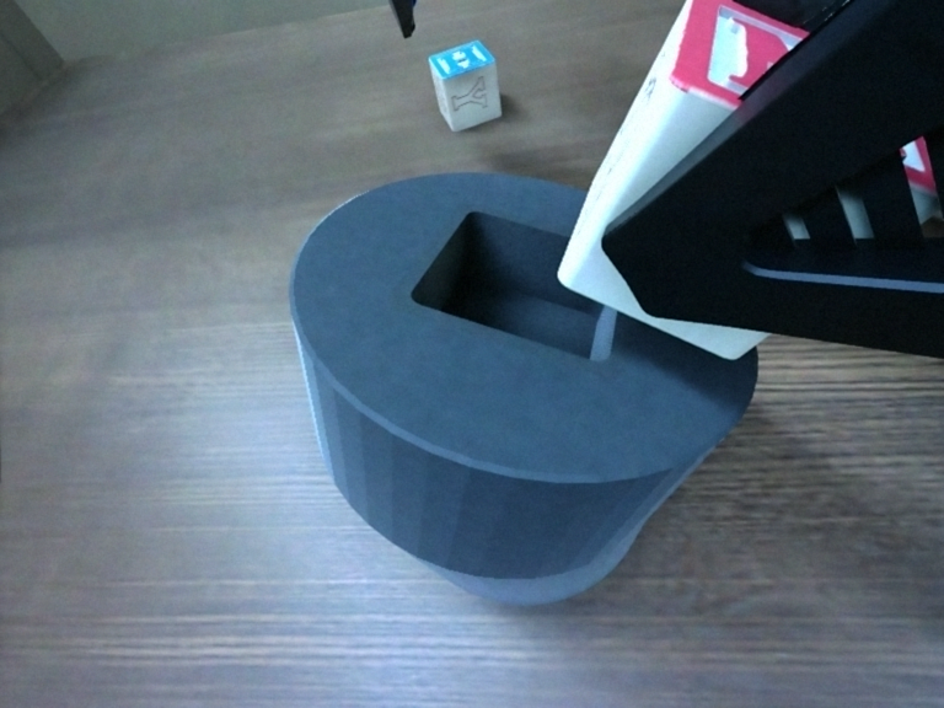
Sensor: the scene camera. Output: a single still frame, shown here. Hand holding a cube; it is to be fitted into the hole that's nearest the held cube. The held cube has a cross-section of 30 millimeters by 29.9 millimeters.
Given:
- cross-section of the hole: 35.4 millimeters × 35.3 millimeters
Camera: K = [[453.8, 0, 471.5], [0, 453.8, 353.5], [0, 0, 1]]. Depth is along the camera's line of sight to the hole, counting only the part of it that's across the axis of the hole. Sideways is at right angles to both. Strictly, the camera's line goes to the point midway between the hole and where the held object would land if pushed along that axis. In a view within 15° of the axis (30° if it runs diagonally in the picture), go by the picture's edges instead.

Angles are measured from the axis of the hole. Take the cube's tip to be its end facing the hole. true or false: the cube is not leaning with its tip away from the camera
false
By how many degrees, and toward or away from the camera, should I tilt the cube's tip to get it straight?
9 degrees, toward the camera.
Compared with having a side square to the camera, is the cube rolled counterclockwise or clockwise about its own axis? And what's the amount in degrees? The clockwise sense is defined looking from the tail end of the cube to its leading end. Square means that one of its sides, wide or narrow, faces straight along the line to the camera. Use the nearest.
Counterclockwise, 17°
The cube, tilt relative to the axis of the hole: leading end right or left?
Left
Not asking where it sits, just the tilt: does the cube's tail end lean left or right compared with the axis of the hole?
Right
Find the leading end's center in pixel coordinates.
[658, 260]
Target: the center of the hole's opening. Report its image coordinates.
[528, 274]
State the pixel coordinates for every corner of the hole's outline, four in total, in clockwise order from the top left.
[470, 209], [626, 253], [608, 365], [405, 300]
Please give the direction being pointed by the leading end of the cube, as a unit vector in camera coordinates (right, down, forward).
[-0.21, 0.52, 0.83]
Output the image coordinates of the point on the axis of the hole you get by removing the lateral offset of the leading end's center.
[541, 223]
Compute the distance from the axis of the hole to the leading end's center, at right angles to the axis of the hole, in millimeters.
20.6 mm
